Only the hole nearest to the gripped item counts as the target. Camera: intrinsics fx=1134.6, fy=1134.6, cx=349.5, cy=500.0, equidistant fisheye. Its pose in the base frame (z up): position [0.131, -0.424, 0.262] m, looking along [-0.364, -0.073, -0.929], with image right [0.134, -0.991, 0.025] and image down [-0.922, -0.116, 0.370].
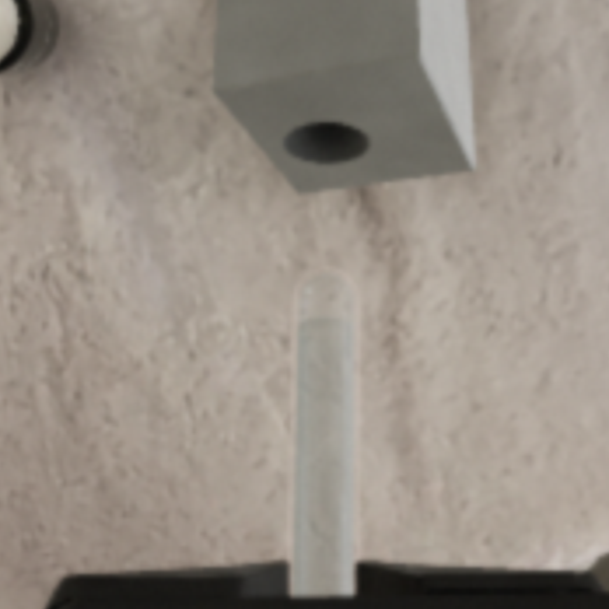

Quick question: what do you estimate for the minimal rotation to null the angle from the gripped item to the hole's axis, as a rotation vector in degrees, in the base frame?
[1, -3, 0]

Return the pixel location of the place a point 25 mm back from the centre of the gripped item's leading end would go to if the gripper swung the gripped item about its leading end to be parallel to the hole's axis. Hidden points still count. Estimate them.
[326, 406]

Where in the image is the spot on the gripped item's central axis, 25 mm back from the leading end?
[325, 404]

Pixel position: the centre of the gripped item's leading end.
[327, 270]

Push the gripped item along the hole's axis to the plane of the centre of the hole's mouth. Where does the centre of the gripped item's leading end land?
[327, 149]

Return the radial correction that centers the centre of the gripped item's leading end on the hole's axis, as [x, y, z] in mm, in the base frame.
[1.1, 0.4, 1.8]

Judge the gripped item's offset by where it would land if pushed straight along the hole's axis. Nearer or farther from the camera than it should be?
farther

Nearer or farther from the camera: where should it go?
nearer

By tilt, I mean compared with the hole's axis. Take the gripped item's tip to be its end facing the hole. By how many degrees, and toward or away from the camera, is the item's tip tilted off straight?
3 degrees, away from the camera.

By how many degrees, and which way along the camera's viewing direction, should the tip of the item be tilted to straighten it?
3° toward the camera

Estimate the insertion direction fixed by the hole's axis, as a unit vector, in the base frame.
[0.84, 0.10, -0.54]

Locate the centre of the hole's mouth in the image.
[326, 143]
